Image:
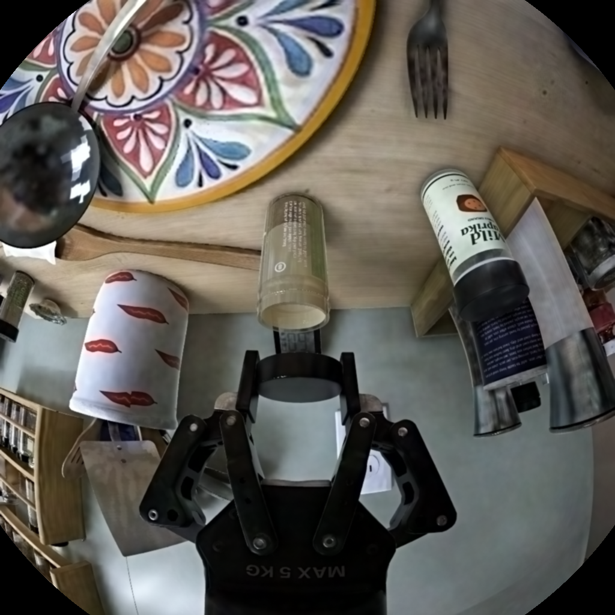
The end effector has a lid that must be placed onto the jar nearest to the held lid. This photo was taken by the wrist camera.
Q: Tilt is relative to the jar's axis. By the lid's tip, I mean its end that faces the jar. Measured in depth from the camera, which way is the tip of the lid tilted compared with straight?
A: Away from the camera

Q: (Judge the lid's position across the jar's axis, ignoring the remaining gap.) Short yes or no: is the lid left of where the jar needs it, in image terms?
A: No

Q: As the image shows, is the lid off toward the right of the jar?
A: Yes

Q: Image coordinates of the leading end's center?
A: (299, 370)

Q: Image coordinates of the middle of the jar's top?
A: (293, 319)

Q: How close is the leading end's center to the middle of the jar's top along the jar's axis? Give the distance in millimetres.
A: 32.9 mm

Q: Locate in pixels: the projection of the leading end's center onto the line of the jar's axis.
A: (293, 371)

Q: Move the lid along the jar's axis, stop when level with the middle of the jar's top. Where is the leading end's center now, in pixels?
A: (298, 318)
